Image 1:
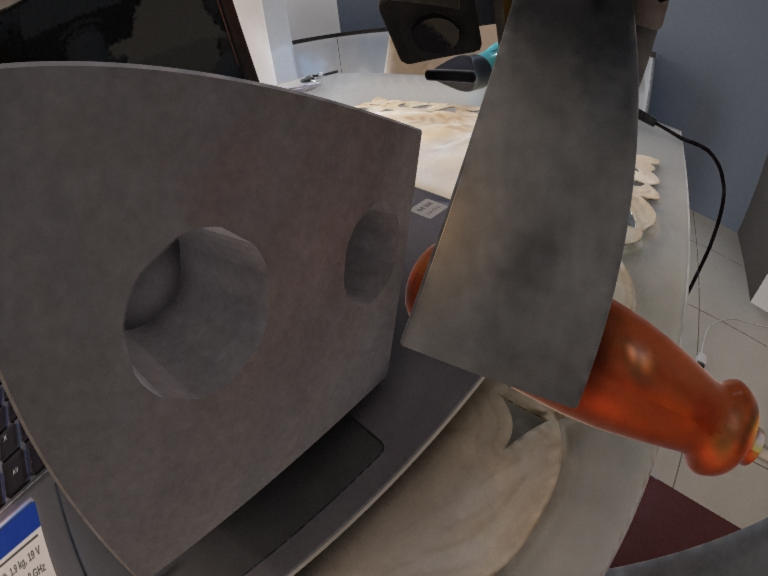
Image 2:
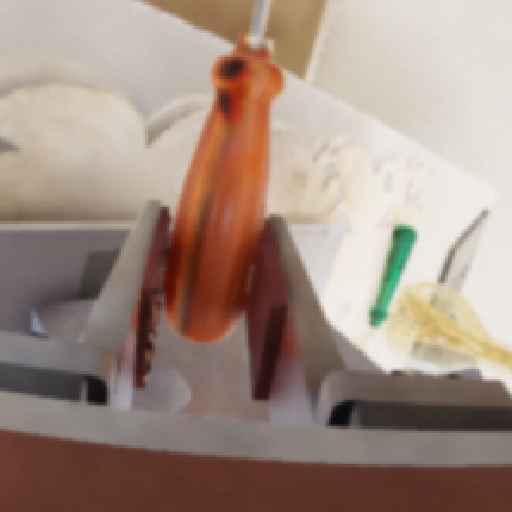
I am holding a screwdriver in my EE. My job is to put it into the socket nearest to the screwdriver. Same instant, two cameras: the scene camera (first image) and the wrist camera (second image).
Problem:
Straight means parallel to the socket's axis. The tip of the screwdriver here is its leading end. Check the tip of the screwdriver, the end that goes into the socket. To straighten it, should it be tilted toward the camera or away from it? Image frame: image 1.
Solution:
Toward the camera
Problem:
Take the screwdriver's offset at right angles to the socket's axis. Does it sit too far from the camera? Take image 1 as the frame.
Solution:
No.
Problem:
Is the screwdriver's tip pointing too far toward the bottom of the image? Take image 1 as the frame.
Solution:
No
